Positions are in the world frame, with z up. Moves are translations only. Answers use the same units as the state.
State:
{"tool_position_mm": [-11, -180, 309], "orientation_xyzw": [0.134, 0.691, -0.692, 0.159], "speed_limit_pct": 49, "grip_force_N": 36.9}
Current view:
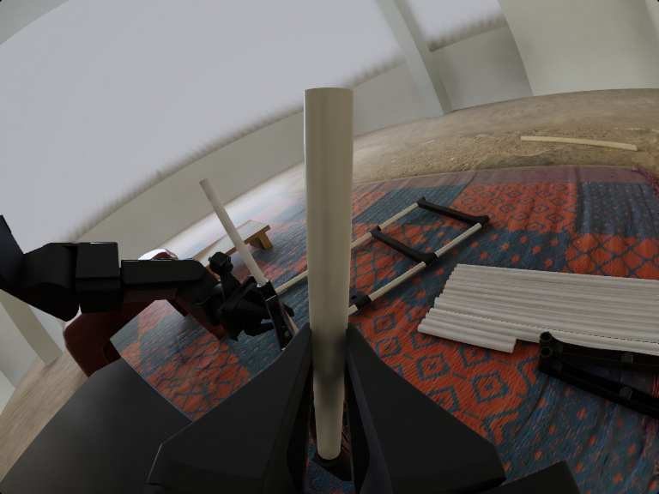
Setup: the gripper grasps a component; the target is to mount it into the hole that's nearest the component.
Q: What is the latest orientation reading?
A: [0.134, 0.691, -0.692, 0.159]

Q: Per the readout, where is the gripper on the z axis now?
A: 309

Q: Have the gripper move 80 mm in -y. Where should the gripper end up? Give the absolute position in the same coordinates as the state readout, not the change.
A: [-11, -260, 309]
